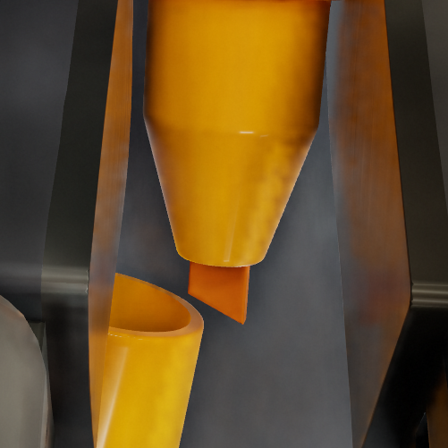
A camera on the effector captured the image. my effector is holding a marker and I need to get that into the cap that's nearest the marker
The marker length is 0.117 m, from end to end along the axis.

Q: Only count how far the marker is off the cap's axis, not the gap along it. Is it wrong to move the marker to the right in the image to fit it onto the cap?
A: Yes

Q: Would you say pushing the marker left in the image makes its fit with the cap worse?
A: No

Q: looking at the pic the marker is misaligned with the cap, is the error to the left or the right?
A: to the right

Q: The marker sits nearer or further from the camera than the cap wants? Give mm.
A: Nearer, 2.5 mm.

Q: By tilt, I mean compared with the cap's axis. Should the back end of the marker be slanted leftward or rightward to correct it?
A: It should be slanted rightward.
